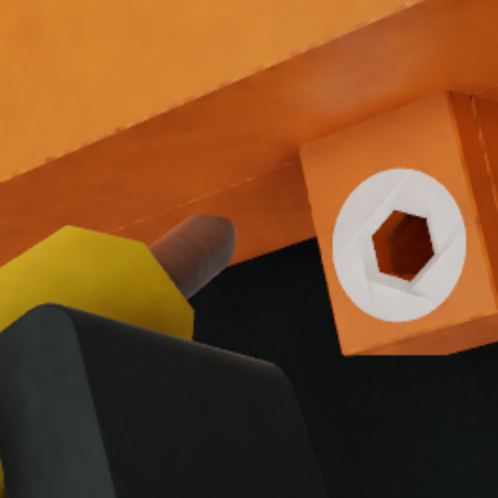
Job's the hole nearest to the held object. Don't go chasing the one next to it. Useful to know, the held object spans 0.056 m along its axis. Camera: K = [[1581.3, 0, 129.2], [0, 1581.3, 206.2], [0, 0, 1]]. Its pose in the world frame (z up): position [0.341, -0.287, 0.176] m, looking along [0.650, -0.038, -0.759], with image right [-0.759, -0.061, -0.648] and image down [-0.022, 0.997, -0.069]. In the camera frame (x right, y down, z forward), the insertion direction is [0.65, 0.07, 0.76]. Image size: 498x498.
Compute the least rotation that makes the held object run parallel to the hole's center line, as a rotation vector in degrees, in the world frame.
[20, 14, 0]

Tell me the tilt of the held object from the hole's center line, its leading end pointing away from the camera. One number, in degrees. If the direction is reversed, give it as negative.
16

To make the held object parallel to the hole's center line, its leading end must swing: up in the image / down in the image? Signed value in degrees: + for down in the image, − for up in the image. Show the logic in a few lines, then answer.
Leading end at [224, 228]
20 mm back along its center line: [118, 312]
If it were straight, that would be at [58, 212]
The difference has a component of 92.3 px down in the image
At about 13.87 px/mm, that's 92.3 / 13.87 = 6.7 mm
Its tail end leans asin(6.7 / 20) = 20° that way, so its leading end points up in the image
So: 20

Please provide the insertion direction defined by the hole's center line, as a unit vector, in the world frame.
[0.00, 0.00, -1.00]

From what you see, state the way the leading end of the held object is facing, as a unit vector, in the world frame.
[0.24, -0.34, -0.91]

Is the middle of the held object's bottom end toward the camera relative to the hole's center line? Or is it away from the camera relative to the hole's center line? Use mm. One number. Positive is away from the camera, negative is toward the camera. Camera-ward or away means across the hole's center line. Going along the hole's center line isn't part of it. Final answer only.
-1.9

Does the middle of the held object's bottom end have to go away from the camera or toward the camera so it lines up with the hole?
Away

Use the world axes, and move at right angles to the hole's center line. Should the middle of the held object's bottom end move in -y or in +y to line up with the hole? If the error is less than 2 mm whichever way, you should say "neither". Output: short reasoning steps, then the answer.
Move down in the image ≈ 0.0 mm, along [0.05, 1.00, 0.00]
Move away from the camera ≈ 1.9 mm, along [1.00, -0.05, 0.00]
y: 0.0 × 1.0 + 1.9 × -0.05 = -0.1 mm
So: neither
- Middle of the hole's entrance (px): [397, 245]
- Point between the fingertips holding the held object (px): [17, 443]
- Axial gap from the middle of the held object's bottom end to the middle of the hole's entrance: 30.6 mm
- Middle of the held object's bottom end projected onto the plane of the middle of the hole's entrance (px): [414, 247]
